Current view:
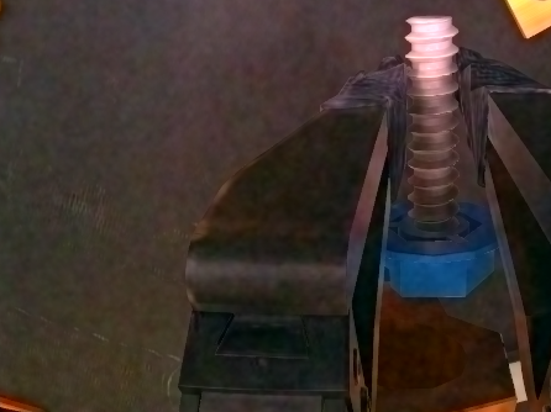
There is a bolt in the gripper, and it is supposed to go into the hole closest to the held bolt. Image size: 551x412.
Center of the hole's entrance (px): [395, 350]
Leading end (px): [433, 274]
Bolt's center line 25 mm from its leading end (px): [433, 174]
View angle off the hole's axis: 60.6 degrees
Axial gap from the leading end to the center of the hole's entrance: 21.0 mm
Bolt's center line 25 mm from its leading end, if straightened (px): [450, 173]
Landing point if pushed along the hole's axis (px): [420, 350]

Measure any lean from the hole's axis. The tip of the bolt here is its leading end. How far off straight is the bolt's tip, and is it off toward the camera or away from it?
4.1°, away from the camera

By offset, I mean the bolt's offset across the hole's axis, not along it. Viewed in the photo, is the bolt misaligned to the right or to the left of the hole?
Right

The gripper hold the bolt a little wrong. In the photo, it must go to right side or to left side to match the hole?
Left side

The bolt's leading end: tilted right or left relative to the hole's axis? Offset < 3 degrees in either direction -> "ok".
Right

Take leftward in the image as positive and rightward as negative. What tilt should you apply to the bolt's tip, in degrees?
8.5°
